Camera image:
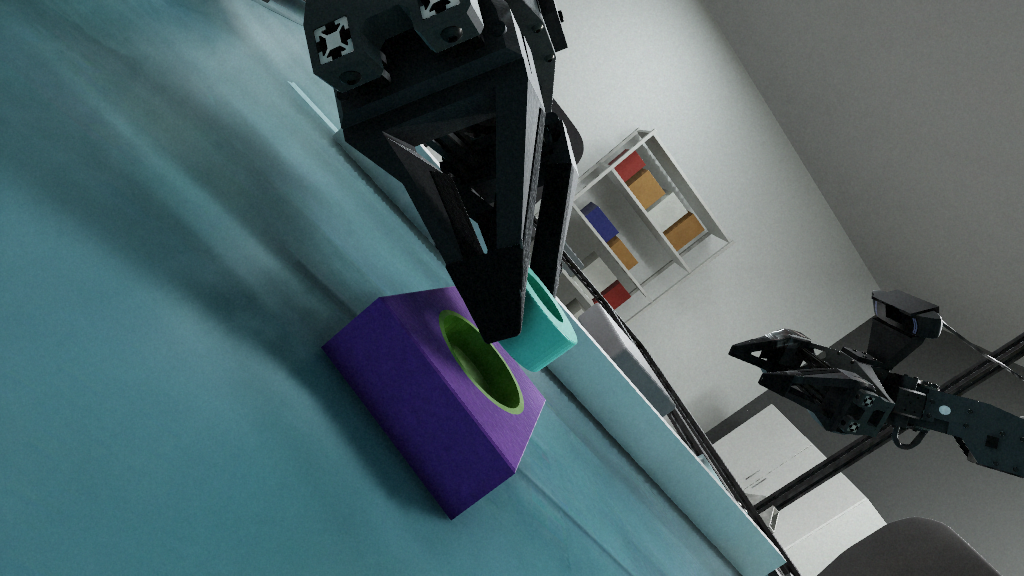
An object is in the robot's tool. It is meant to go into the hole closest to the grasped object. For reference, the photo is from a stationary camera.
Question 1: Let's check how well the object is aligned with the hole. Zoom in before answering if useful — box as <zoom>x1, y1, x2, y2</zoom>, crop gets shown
<zoom>380, 210, 600, 430</zoom>
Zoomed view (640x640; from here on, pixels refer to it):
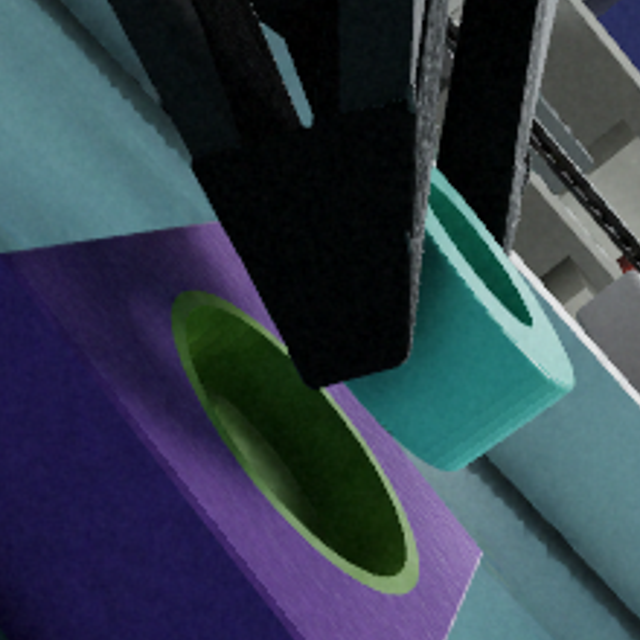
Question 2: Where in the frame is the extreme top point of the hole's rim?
x=197, y=306
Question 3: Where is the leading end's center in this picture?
x=362, y=336
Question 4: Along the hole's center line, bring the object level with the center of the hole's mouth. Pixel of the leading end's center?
x=275, y=406
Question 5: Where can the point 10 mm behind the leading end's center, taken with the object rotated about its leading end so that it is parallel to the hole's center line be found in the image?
x=420, y=289
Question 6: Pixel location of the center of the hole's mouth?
x=299, y=436
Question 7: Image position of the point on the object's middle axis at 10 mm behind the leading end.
x=421, y=292
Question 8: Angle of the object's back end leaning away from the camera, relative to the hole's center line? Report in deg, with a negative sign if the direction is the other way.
-1
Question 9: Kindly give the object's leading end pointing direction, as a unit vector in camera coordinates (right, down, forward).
[-0.78, 0.59, 0.19]
